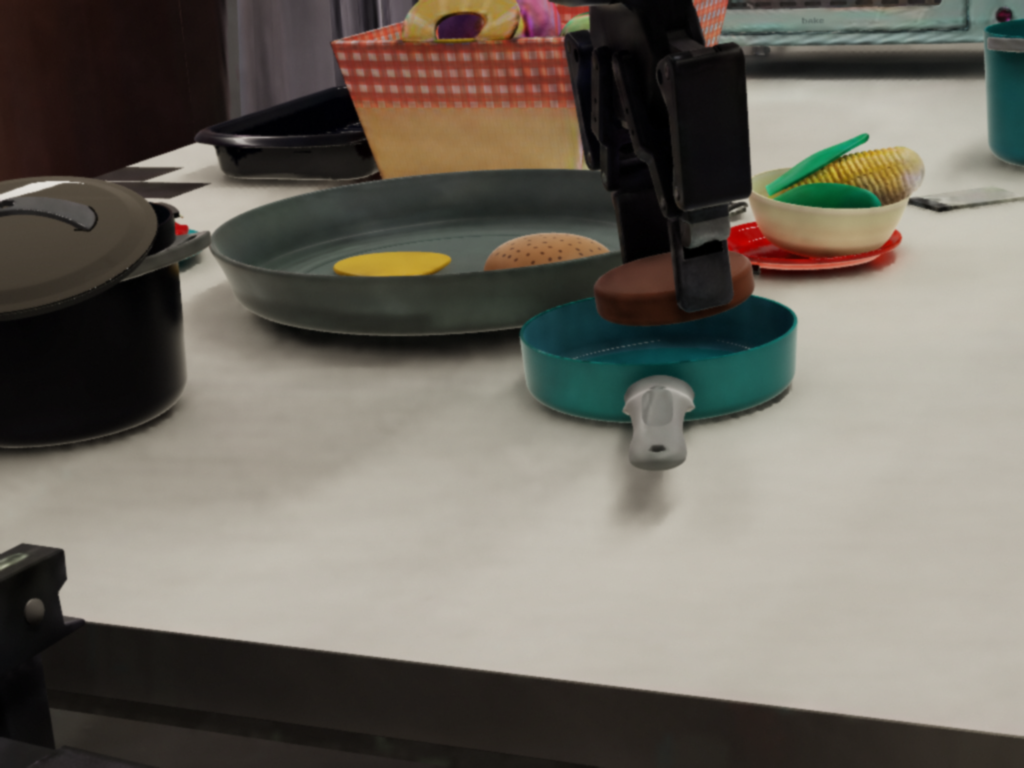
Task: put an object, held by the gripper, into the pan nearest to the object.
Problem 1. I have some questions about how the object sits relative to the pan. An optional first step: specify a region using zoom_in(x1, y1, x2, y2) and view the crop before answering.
zoom_in(380, 90, 920, 630)
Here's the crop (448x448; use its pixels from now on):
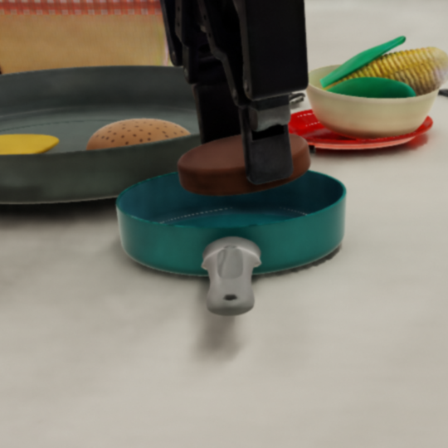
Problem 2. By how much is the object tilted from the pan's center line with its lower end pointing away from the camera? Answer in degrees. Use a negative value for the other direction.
1
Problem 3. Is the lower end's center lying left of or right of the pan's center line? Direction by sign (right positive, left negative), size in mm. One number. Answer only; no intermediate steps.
8
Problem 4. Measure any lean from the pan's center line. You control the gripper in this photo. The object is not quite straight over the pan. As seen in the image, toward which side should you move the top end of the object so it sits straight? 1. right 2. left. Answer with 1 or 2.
1
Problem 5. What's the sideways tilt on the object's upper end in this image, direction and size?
Left, 6°
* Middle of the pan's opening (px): (230, 194)
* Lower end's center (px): (245, 176)
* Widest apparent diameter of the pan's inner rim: 224 px
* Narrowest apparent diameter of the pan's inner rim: 59 px
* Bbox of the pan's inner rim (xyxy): [119, 166, 343, 226]
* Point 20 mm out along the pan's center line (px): (228, 155)
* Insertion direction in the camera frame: [0.07, 0.95, 0.29]
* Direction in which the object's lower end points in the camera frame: [0.17, 0.94, 0.30]
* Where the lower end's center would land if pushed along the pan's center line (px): (246, 192)
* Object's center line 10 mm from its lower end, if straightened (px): (244, 156)
